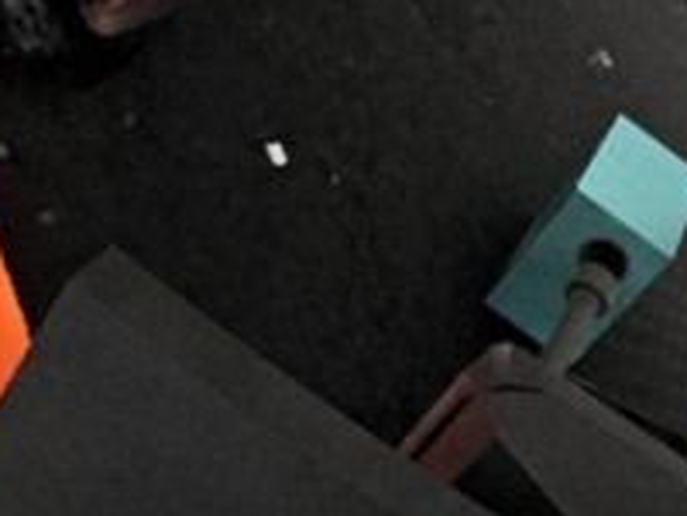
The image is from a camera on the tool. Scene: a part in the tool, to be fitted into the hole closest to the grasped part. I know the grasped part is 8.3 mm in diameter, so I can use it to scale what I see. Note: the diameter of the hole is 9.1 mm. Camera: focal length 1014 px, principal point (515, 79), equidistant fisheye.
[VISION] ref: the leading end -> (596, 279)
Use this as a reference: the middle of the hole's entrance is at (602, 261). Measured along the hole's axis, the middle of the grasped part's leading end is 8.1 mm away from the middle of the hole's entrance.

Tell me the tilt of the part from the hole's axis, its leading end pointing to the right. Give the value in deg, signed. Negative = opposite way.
1

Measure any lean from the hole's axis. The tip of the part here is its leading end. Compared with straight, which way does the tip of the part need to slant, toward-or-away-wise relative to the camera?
Away from the camera

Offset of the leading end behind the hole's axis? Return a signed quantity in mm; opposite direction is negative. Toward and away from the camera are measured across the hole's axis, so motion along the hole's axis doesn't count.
-2

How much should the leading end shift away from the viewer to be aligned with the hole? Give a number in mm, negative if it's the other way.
2
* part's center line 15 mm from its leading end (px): (563, 341)
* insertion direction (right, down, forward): [0.33, -0.37, 0.87]
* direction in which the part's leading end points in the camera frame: [0.41, -0.53, 0.74]
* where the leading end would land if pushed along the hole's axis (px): (608, 254)
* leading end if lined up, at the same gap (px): (590, 286)
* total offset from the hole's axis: 2 mm
